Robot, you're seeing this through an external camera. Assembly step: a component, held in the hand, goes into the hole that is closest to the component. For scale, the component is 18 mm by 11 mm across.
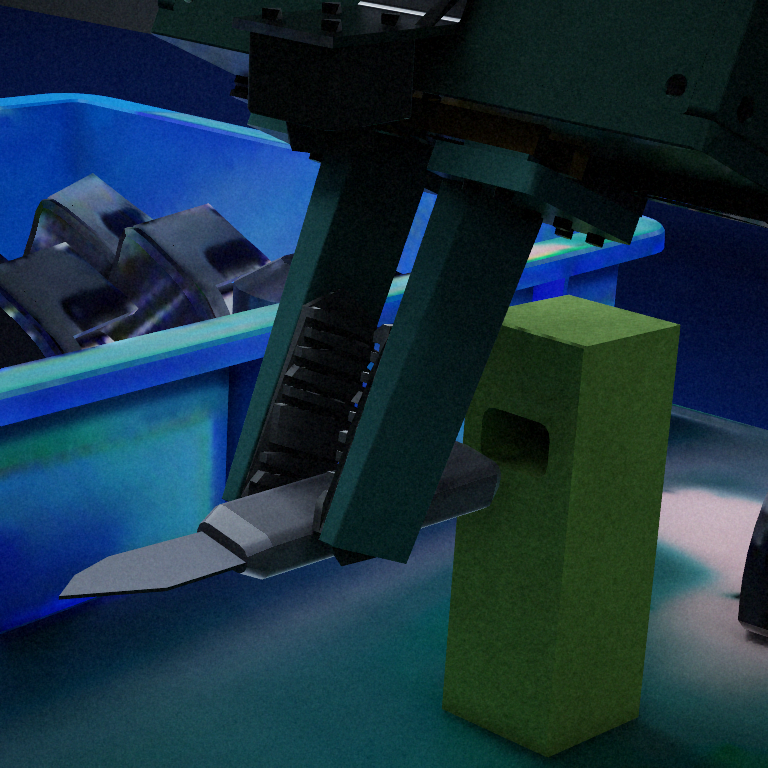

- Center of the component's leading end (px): [476, 468]
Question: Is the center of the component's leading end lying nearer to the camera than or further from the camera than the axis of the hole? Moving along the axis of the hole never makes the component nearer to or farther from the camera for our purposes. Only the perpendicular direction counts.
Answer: Nearer
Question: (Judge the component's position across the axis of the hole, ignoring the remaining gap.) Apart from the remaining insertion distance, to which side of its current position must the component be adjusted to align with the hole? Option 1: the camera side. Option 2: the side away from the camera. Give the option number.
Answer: 2
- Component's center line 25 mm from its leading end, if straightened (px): [399, 490]
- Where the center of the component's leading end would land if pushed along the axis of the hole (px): [524, 455]
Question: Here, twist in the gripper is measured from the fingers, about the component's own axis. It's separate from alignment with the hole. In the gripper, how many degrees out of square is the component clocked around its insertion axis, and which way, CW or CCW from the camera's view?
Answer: 10° CW
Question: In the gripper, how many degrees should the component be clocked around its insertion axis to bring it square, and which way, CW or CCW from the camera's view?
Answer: 10° CCW
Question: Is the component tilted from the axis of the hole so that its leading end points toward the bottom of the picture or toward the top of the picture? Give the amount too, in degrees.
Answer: Up, 1°
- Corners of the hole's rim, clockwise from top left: [483, 404], [551, 426], [546, 481], [479, 458]
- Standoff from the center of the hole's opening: 16.5 mm
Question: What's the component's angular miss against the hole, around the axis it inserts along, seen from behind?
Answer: 11 degrees clockwise
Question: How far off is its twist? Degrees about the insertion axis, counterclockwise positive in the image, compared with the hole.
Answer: -11
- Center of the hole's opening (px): [514, 442]
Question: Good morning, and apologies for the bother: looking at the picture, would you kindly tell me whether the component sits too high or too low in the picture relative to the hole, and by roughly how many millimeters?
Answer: Too low, by 3.4 mm
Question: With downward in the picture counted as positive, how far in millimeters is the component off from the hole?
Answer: +3.4 mm
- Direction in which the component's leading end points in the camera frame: [0.69, -0.17, 0.70]
